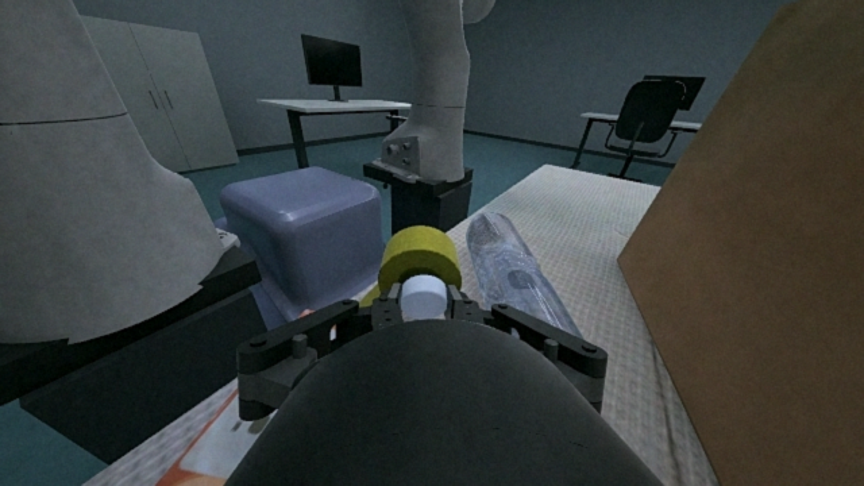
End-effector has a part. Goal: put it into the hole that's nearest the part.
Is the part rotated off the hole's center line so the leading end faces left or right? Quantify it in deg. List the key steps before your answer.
Leading end at (424, 289)
10 mm back along its center line: (423, 300)
If it were straight, that would be at (423, 299)
The difference has a component of 0.2 px right
At about 1.46 px/mm, that's 0.2 / 1.46 = 0.1 mm
Its back end leans asin(0.1 / 10) = 1° that way, so its leading end points left
Final answer: 1° left
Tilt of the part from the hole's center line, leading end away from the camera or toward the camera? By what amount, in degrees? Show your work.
If it were straight, the part would be seen about 42° from end-on
It's seen about 49° from end-on
Its back end leans 49 - 42 = 7° away from the camera, so its leading end points toward the camera
Final answer: 7° toward
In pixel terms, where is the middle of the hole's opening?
(420, 284)
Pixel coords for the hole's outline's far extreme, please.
(419, 300)
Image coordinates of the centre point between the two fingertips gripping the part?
(423, 300)
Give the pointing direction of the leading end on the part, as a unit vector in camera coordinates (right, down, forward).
[-0.02, -0.63, 0.78]
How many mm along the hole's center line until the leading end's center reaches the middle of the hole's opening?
7.4 mm
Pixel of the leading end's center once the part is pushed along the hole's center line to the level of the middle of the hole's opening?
(424, 282)
